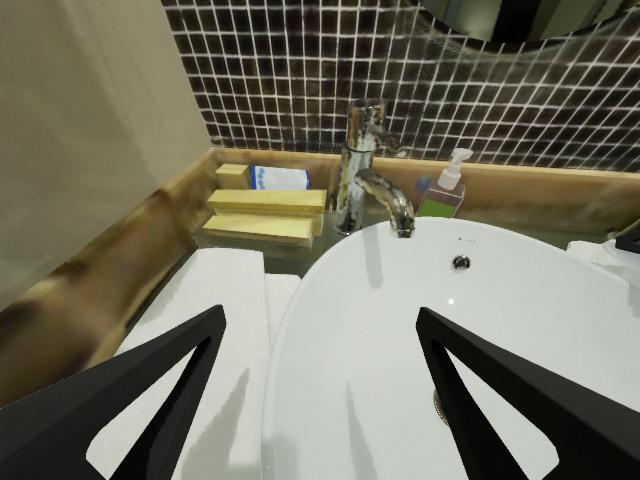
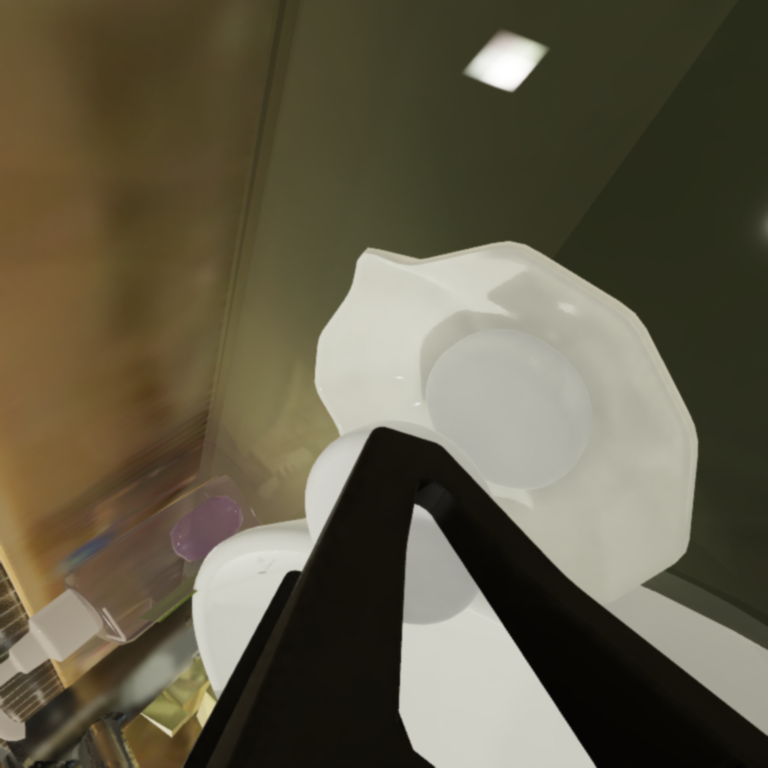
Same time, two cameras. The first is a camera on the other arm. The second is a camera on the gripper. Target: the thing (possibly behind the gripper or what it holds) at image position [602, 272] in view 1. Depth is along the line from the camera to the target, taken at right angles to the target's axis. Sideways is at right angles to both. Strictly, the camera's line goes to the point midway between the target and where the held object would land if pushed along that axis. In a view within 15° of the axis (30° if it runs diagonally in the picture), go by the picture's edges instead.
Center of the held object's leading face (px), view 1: (619, 257)
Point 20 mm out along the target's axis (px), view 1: (617, 263)
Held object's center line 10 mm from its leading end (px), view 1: (629, 252)
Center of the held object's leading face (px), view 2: (410, 508)
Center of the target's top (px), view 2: (491, 423)
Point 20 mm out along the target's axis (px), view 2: (451, 465)
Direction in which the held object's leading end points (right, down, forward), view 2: [0.50, -0.23, 0.83]
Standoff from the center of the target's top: 31.1 mm
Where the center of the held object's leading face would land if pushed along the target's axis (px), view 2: (476, 439)
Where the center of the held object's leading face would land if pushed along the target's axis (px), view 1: (596, 271)
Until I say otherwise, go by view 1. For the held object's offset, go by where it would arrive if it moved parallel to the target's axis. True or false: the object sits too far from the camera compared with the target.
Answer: False
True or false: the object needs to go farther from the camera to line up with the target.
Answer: True
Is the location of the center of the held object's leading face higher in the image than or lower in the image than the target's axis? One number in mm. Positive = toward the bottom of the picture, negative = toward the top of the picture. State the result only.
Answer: -4.1
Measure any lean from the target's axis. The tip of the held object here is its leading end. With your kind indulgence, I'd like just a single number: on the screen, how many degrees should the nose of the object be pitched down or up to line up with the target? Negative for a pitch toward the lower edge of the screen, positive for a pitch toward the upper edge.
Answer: -7°
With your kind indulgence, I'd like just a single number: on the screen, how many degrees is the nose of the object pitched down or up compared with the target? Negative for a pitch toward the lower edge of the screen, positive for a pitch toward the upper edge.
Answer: +7°
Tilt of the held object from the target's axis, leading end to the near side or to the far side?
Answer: Near side
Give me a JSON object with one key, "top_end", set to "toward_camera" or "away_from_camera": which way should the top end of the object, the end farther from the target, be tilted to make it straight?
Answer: {"top_end": "toward_camera"}
